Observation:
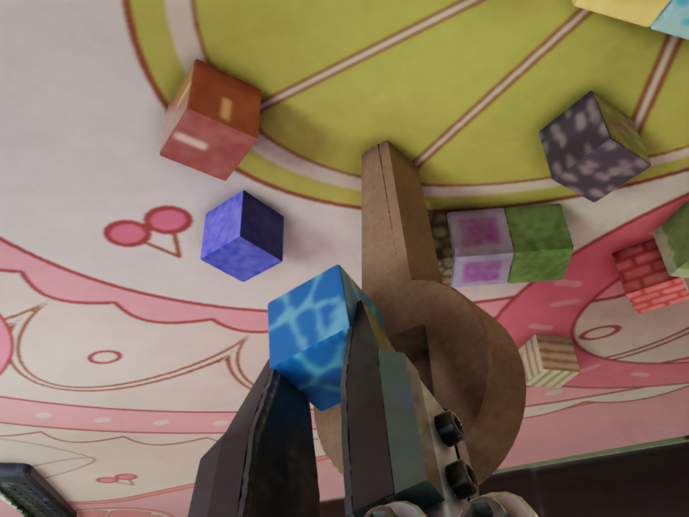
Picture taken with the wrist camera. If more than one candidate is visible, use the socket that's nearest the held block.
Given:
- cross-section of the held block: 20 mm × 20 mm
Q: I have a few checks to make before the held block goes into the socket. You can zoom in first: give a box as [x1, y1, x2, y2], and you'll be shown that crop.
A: [230, 250, 450, 470]
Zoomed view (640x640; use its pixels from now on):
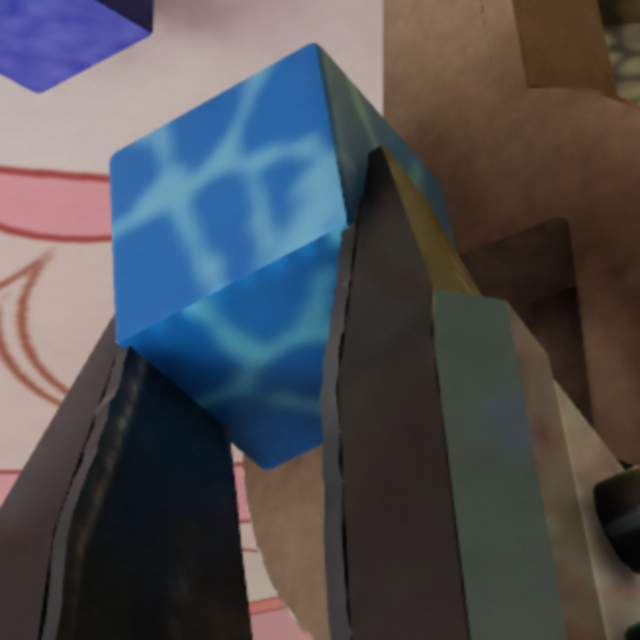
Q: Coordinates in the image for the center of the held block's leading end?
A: [357, 324]
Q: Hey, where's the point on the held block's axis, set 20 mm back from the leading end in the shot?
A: [217, 184]
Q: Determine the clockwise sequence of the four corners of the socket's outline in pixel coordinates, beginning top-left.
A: [365, 291], [567, 212], [598, 461], [377, 528]
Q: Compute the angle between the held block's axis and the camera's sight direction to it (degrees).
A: 46°
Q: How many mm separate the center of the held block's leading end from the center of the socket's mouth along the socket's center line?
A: 11.3 mm
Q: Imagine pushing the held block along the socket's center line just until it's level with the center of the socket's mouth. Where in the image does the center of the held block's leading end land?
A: [441, 366]
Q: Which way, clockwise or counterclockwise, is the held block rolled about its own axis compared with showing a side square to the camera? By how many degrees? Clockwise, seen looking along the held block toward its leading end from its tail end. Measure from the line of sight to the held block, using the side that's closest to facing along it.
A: Clockwise, 26°
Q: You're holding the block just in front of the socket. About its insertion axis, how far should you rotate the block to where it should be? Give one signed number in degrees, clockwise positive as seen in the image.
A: +13°
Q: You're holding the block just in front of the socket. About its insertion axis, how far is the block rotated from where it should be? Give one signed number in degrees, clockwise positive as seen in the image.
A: -13°
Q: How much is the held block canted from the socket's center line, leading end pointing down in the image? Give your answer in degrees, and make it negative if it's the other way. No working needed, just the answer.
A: 13
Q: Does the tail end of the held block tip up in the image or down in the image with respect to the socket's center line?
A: Up
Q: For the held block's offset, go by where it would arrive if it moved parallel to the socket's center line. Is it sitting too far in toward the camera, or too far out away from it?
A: Too far out away from it
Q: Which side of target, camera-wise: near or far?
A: Far.
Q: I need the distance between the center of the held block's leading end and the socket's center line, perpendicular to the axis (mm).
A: 3.4 mm
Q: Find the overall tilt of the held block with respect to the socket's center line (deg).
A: 13°
